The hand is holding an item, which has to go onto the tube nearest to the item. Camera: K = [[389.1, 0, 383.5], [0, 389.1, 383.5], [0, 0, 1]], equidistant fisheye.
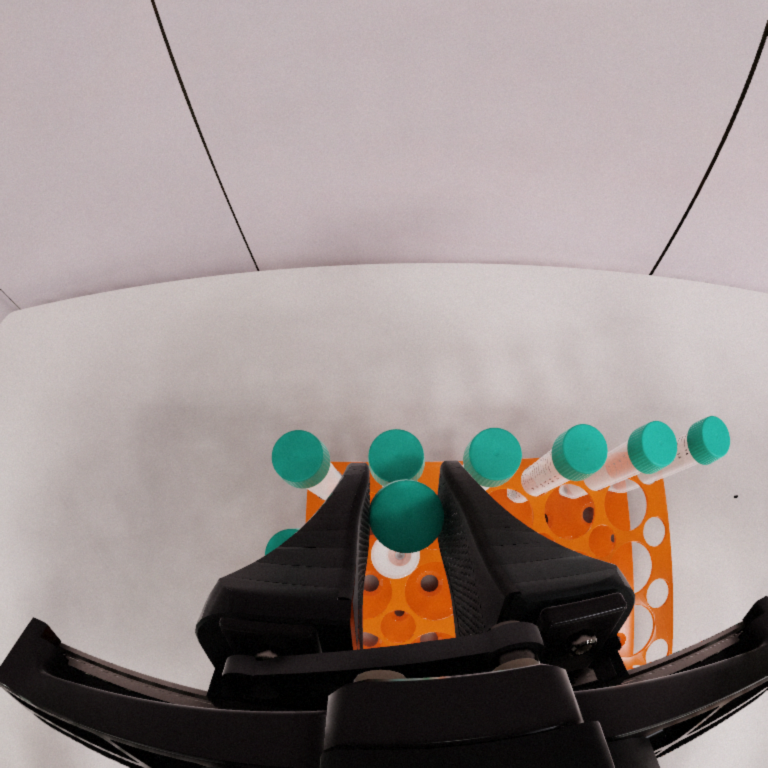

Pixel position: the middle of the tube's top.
[395, 555]

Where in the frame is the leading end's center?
[405, 515]

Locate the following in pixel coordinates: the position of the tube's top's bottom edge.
[395, 578]

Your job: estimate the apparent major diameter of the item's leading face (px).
73

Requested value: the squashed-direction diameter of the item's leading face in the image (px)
71

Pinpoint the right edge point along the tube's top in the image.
[420, 554]

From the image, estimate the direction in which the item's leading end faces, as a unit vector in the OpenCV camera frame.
[0.00, 0.30, 0.95]

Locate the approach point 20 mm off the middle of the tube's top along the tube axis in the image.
[393, 555]

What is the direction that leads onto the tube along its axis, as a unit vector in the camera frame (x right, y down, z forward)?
[0.05, 0.42, 0.91]

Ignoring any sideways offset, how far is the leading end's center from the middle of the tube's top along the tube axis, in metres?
Unclear from nearly end-on: probably 0.0080 to 0.0230 m. A look from the side would help.

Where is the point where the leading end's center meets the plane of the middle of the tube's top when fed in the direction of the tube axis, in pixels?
[405, 520]

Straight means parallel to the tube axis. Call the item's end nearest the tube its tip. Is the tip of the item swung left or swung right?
It's swung left.

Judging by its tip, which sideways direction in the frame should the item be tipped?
Right

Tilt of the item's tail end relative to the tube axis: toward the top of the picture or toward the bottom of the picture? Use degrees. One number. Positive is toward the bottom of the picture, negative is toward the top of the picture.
+7

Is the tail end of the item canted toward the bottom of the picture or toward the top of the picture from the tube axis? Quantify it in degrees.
7° down

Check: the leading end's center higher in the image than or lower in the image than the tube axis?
Higher
